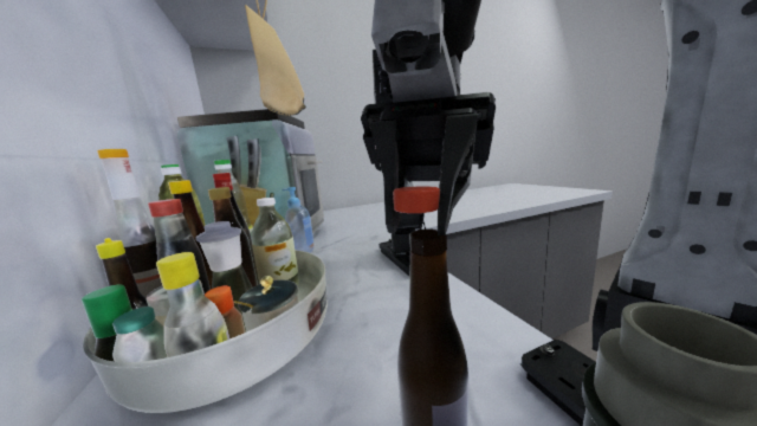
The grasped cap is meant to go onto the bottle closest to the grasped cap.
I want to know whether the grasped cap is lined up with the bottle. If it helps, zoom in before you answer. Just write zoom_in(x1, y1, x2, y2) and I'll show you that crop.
zoom_in(350, 150, 470, 270)
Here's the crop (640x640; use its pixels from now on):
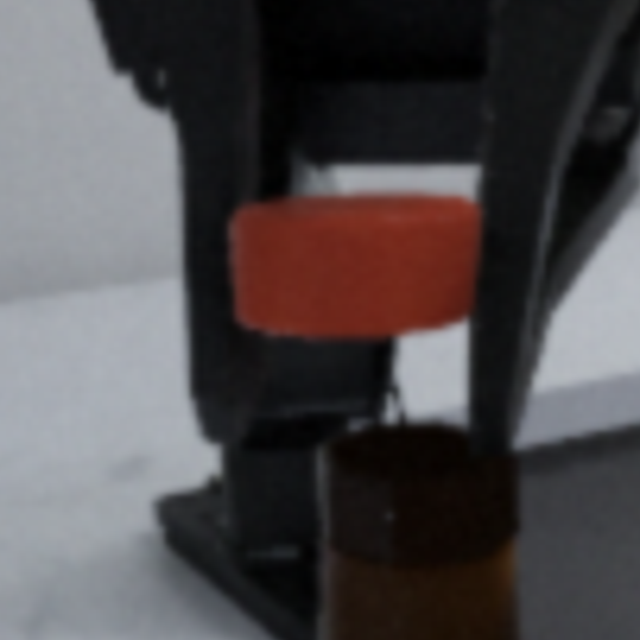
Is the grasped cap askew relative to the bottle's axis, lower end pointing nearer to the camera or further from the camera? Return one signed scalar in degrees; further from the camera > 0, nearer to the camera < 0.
-1.7
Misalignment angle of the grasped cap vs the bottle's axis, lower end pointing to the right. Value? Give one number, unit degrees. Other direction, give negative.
-1.0
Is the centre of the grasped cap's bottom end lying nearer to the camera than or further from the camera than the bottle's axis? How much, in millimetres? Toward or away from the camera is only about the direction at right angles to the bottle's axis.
Unclear from this view: somewhere between 8.0 mm nearer and 3.0 mm further. A closer look or another angle would help.
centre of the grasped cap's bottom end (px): (355, 316)
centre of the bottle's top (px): (414, 449)
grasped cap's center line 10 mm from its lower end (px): (353, 236)
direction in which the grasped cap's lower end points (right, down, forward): [0.06, 0.98, 0.19]
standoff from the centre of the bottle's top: 17.2 mm
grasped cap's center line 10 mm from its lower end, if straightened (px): (351, 237)
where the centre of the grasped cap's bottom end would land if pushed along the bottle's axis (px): (361, 447)
